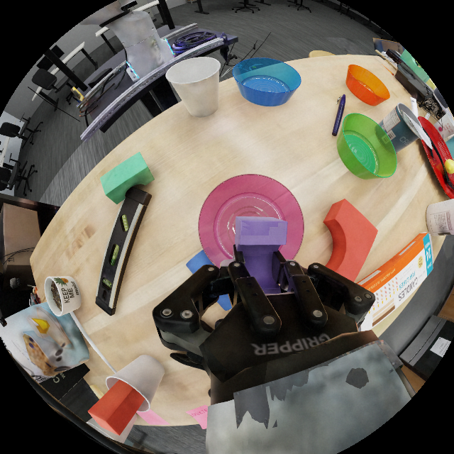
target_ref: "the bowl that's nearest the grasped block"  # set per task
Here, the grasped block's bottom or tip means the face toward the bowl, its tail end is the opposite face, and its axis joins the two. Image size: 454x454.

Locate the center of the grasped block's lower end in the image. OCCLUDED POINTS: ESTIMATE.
[252, 254]
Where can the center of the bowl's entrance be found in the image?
[252, 225]
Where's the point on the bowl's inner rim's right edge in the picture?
[303, 224]
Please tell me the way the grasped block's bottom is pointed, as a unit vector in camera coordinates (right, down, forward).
[-0.05, -0.14, 0.99]
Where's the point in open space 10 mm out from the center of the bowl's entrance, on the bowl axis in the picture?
[252, 224]
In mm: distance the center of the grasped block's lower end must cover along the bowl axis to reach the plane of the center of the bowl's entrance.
Unclear from nearly end-on: about 7 to 26 mm. A side view would help.
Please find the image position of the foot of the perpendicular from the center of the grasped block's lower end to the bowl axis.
[252, 224]
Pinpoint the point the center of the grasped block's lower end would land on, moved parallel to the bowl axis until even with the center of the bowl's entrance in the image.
[252, 253]
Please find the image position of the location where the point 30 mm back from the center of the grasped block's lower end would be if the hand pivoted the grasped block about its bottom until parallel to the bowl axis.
[255, 256]
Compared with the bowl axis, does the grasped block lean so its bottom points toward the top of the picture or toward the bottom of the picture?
Up
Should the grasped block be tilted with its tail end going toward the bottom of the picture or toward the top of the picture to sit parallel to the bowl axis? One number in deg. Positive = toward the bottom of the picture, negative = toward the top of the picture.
-13.5
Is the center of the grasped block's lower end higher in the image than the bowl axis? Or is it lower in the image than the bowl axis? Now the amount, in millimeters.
Lower, 30.3 mm
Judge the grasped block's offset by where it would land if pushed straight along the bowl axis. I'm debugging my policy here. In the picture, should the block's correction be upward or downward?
Upward
